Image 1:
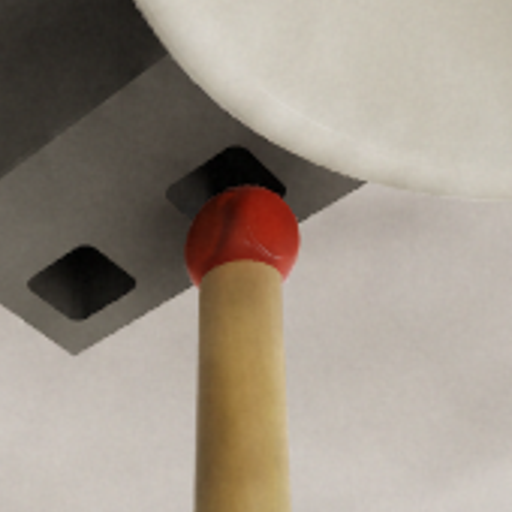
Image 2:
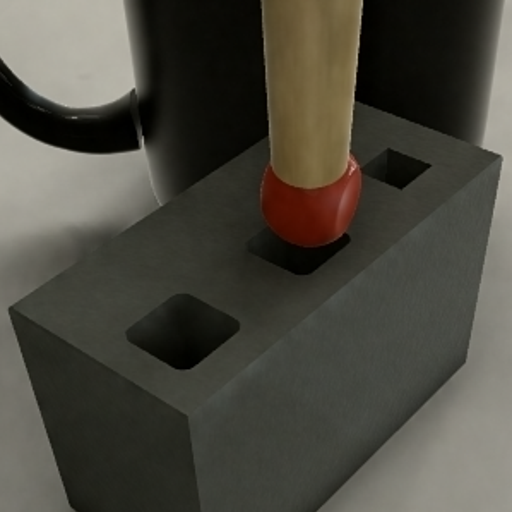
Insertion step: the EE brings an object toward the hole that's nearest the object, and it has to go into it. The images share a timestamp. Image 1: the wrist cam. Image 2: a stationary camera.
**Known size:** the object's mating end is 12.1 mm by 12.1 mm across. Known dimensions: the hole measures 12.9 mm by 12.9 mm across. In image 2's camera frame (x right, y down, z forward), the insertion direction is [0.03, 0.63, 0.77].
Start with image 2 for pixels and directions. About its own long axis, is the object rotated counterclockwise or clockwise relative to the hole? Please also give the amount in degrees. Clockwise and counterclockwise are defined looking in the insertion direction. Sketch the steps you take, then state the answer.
Across its leading end, its midline runs from (276, 215) to (345, 237)
Matched to the hole, that would run from (281, 210) to (340, 243)
So it's rolled about 14° counterclockwise
Final answer: 14 degrees counterclockwise
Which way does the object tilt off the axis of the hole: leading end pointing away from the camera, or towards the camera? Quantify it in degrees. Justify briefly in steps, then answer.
Leading end at (310, 226)
30 mm back along its center line: (312, 42)
If it were straight, that would be at (311, 23)
The difference has a component of 16.5 px towards the camera
At about 3.65 px/mm, that's 16.5 / 3.65 = 4.5 mm
Its rear end leans asin(4.5 / 30) = 9° that way, so its leading end points away from the camera
Final answer: 9 degrees away
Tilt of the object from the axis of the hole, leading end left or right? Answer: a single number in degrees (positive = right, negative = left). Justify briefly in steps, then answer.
Leading end at (310, 226)
30 mm back along its center line: (312, 42)
If it were straight, that would be at (311, 23)
The difference has a component of 0.9 px right
At about 7.95 px/mm, that's 0.9 / 7.95 = 0.1 mm
Its rear end leans asin(0.1 / 30) = 0° that way
Final answer: 0
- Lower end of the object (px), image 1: (241, 204)
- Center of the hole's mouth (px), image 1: (225, 192)
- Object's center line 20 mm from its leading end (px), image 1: (242, 336)
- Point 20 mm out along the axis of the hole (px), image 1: (232, 310)
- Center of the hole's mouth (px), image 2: (297, 242)
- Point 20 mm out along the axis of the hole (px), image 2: (296, 119)
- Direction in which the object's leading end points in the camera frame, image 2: [0.03, 0.51, 0.86]
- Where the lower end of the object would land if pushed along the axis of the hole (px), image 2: (310, 239)
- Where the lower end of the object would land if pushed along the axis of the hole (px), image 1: (240, 190)
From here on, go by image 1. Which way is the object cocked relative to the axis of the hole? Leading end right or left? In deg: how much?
3 degrees right
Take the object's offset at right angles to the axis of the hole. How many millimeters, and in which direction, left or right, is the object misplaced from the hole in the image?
2.0 mm, right
